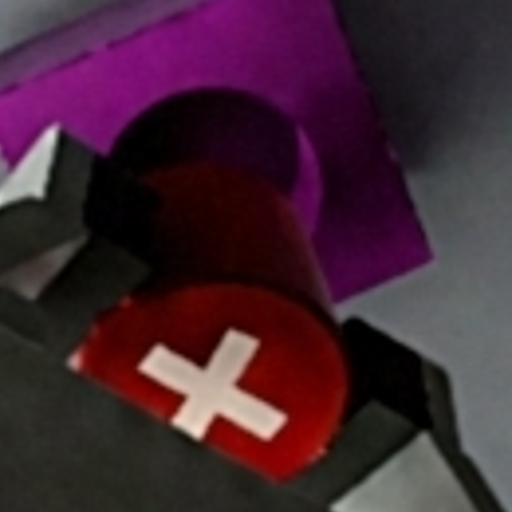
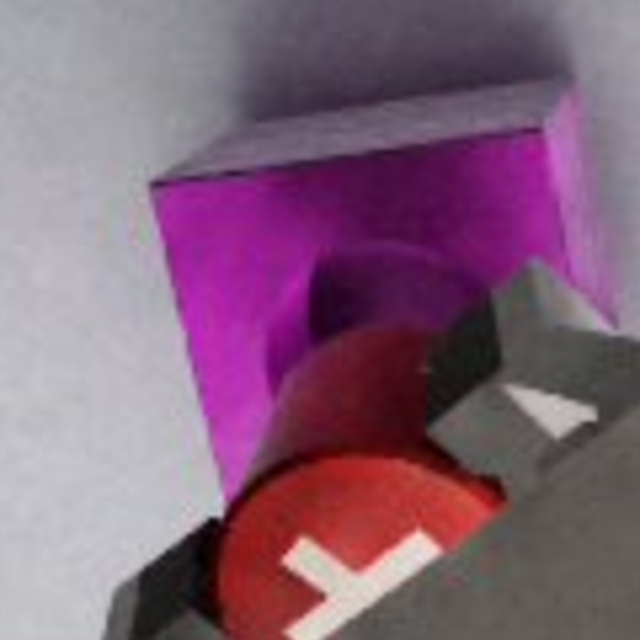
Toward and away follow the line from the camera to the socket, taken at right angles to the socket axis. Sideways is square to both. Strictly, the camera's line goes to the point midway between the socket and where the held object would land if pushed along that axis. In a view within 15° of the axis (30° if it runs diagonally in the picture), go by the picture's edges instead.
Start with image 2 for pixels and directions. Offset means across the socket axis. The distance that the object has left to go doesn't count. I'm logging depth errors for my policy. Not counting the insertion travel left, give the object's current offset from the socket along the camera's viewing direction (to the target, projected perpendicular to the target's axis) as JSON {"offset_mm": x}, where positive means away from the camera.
{"offset_mm": 1.6}
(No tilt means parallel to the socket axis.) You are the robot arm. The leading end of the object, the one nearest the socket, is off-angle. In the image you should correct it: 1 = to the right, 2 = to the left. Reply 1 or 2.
1
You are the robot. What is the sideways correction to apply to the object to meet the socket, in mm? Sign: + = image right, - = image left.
-6.1 mm
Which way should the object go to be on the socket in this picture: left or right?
left
